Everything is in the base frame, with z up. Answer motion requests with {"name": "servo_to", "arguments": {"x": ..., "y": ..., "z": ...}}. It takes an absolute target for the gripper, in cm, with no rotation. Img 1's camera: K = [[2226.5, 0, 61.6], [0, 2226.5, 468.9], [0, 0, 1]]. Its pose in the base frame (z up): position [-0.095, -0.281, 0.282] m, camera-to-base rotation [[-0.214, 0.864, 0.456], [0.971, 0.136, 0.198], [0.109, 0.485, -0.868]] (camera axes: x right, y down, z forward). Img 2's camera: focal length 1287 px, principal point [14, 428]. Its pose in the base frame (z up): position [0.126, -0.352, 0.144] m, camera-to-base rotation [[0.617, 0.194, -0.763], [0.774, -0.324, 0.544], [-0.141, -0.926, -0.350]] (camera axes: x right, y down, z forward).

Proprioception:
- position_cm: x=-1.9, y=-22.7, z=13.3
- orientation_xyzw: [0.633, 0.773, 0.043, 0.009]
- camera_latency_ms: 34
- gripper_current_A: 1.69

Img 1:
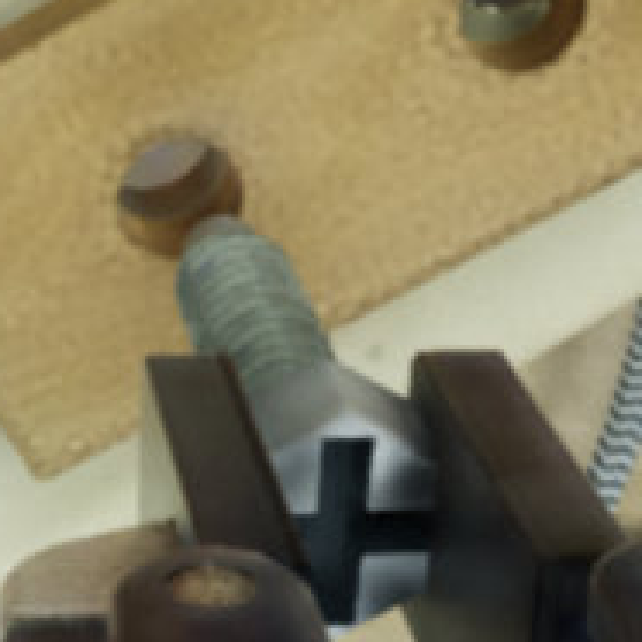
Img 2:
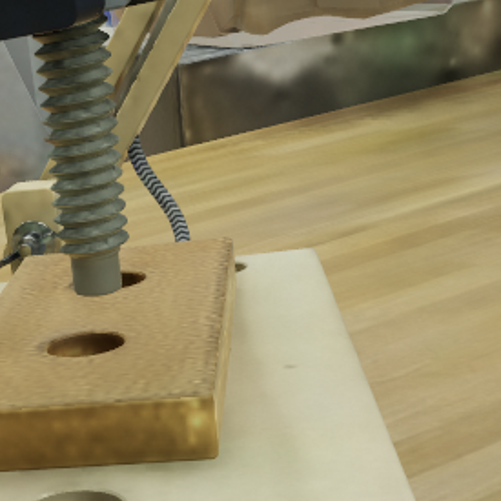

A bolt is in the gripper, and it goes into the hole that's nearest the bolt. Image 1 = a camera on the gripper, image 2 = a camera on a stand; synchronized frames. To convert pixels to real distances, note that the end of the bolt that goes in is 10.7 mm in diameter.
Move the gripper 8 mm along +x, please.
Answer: {"name": "servo_to", "arguments": {"x": -1.1, "y": -22.7, "z": 13.3}}

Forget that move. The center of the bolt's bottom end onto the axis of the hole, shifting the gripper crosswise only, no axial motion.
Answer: {"name": "servo_to", "arguments": {"x": -2.0, "y": -23.0, "z": 13.3}}
